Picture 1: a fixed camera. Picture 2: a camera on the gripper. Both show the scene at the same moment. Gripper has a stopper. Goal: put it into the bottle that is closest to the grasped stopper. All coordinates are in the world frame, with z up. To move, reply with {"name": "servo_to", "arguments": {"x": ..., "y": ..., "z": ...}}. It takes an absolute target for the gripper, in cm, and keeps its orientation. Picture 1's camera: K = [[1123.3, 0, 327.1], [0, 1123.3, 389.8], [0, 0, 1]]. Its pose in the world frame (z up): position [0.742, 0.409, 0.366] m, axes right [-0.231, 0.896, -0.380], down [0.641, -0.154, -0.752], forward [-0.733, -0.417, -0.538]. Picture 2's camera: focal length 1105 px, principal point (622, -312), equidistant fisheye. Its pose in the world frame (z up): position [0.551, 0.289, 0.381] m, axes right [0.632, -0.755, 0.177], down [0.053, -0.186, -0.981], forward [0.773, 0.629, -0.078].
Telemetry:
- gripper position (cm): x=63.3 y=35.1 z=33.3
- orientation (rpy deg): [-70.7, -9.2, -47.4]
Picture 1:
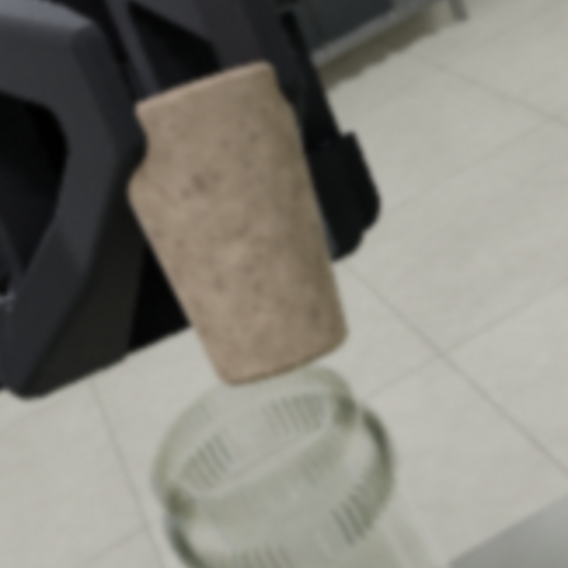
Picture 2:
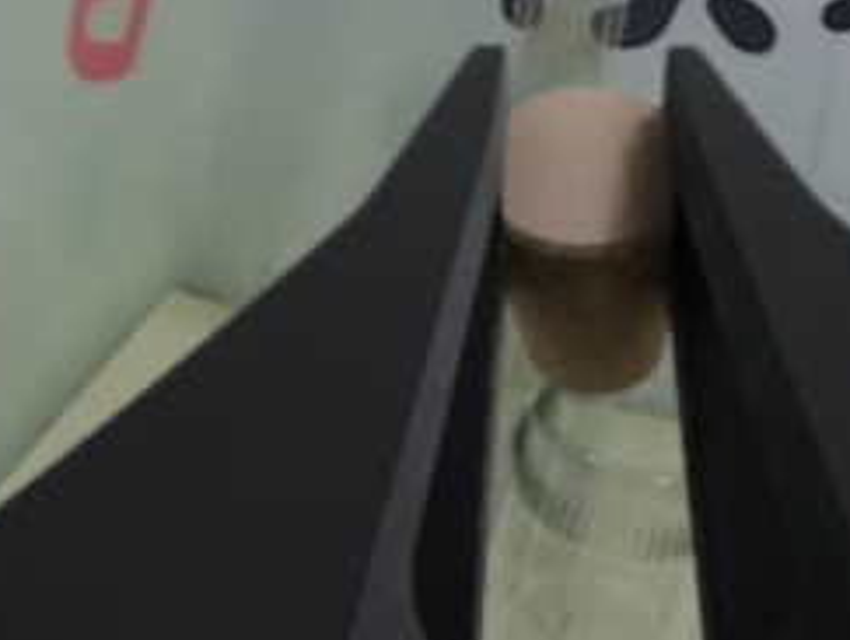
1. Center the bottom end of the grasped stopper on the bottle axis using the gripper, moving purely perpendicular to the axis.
{"name": "servo_to", "arguments": {"x": 63.6, "y": 34.3, "z": 33.3}}
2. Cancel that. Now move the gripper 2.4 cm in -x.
{"name": "servo_to", "arguments": {"x": 60.9, "y": 35.1, "z": 33.3}}
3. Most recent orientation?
[-70.7, -9.2, -47.4]
